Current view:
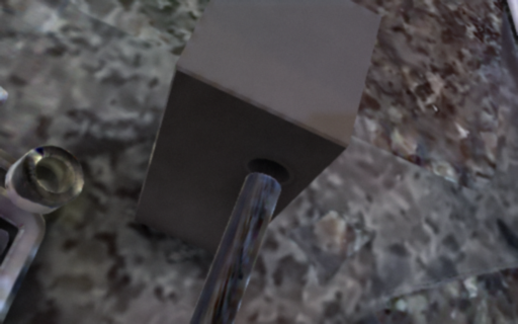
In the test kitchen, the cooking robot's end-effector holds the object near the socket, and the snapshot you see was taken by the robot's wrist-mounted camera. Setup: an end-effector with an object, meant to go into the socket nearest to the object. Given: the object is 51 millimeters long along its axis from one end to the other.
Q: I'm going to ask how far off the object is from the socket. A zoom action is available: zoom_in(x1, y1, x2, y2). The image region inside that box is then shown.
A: zoom_in(160, 90, 350, 280)
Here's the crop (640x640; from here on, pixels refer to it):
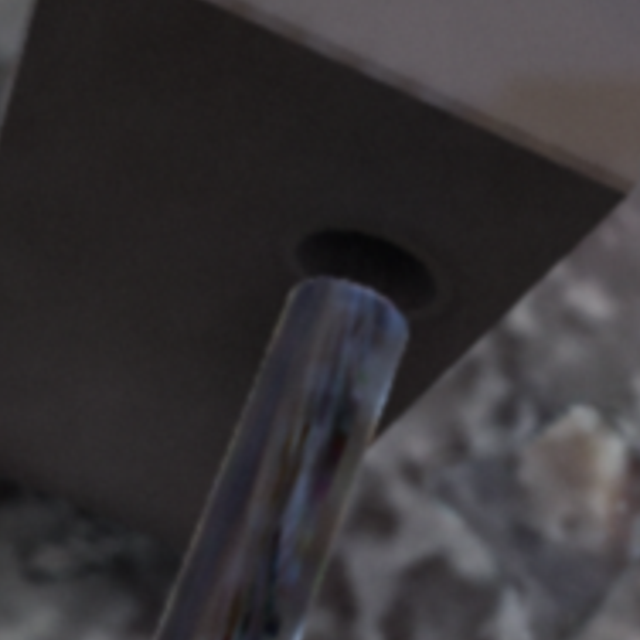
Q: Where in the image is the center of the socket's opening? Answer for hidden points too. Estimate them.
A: [365, 272]
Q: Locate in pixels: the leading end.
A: [353, 304]
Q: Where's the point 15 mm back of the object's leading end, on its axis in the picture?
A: [262, 546]
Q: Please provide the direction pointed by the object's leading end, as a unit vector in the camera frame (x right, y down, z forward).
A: [0.33, -0.85, 0.41]
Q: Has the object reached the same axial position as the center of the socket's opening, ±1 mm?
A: yes
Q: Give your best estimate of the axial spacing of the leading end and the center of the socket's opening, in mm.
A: 0.9 mm
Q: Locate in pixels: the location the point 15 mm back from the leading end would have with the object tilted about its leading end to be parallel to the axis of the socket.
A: [271, 540]
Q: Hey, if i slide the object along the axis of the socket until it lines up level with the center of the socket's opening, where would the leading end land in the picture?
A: [357, 291]
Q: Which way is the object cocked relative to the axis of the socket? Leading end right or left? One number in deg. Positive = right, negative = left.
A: 1
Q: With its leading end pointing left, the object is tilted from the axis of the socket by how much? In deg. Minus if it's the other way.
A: -1
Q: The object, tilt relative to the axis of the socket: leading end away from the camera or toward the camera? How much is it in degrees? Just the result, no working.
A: toward, 6°
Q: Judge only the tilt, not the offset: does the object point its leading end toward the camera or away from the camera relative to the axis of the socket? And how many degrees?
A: toward, 6°
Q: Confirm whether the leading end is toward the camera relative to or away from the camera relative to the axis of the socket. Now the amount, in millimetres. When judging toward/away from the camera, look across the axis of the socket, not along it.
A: away, 2.4 mm
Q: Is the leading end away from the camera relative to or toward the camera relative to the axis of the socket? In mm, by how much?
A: away, 2.4 mm
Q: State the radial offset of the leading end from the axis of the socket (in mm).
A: 2.4 mm
